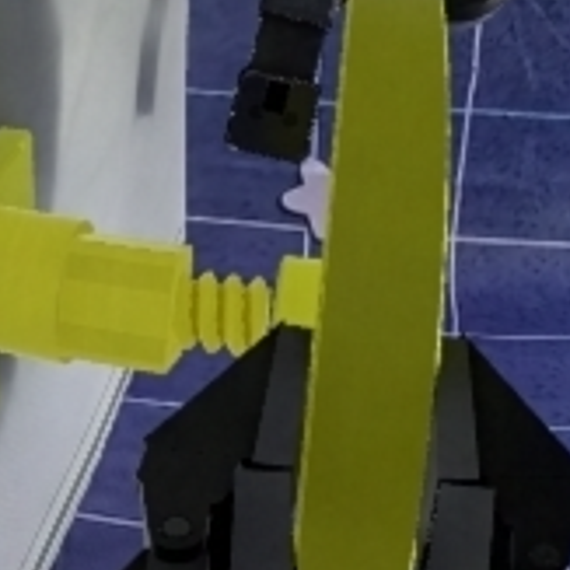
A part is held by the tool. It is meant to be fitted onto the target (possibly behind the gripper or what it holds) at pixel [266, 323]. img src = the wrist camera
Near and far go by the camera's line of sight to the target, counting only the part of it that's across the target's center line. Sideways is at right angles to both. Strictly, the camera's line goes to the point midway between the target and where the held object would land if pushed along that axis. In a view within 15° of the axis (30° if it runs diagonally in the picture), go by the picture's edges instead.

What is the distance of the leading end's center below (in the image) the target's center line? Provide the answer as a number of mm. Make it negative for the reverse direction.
2
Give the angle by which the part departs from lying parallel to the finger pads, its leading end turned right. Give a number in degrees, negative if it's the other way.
-90
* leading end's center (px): (276, 331)
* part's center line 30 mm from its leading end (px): (388, 340)
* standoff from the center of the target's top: 3 mm
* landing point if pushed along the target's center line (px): (265, 329)
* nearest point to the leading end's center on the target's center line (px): (276, 325)
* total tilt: 2°
